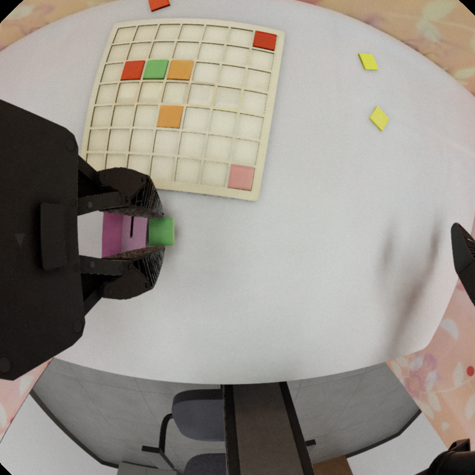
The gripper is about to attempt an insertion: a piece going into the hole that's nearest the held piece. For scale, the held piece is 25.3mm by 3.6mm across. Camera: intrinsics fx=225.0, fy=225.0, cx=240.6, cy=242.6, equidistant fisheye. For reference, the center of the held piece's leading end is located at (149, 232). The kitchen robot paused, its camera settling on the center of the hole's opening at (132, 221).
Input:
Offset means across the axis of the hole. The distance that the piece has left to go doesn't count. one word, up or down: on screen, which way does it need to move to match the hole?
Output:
up
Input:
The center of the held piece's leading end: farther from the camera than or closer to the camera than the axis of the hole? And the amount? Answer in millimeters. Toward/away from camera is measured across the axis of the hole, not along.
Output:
Can't tell exactly from this view: probably between 1 mm farther and 13 mm farther. A closer look or another angle would help.
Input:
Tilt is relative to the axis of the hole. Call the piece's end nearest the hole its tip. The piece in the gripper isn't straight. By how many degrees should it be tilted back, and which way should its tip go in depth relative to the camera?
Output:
14.1°, tip toward the camera
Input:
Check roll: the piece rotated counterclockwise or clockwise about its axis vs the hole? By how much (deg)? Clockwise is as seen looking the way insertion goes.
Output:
clockwise, 8.2°
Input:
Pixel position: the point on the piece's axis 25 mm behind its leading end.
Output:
(173, 231)
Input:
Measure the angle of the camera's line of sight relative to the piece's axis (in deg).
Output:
59.9°
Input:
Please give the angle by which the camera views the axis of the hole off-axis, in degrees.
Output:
69.1°
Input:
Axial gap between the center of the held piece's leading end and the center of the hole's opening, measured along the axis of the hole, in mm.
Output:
17 mm
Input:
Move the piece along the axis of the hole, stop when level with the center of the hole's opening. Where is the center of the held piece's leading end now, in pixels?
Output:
(132, 230)
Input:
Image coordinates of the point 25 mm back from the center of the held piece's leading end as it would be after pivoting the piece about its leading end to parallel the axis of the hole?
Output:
(175, 235)
